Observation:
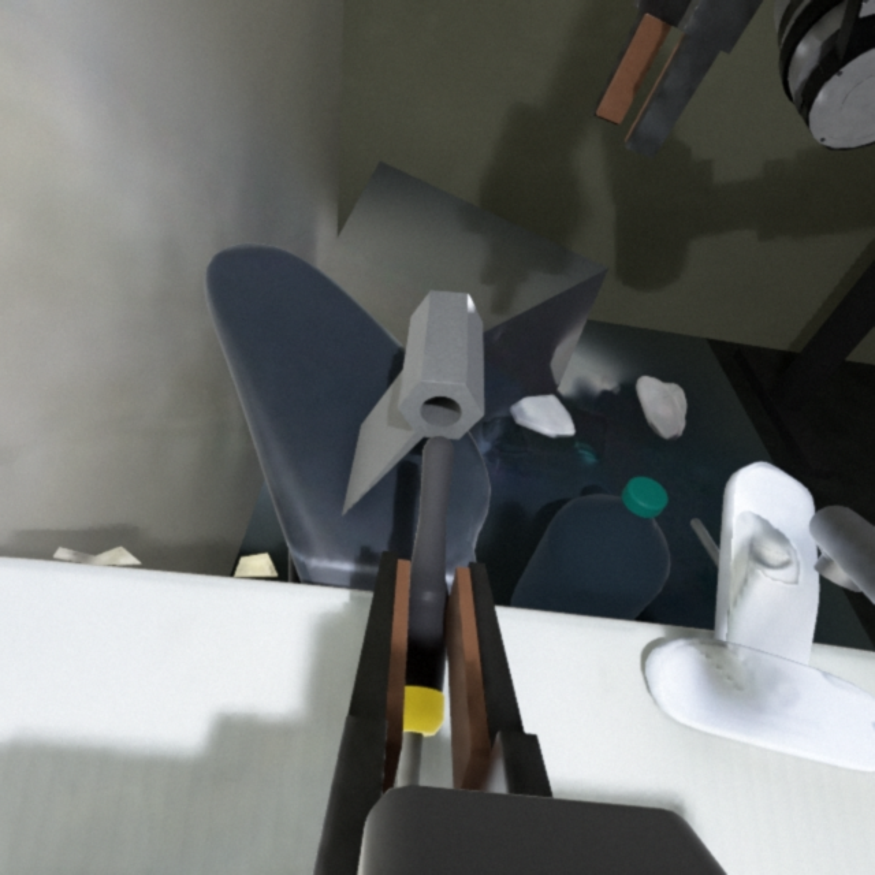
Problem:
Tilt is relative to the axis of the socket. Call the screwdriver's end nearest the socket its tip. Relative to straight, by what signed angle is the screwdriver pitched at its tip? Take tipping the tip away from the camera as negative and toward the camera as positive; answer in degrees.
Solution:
+8°
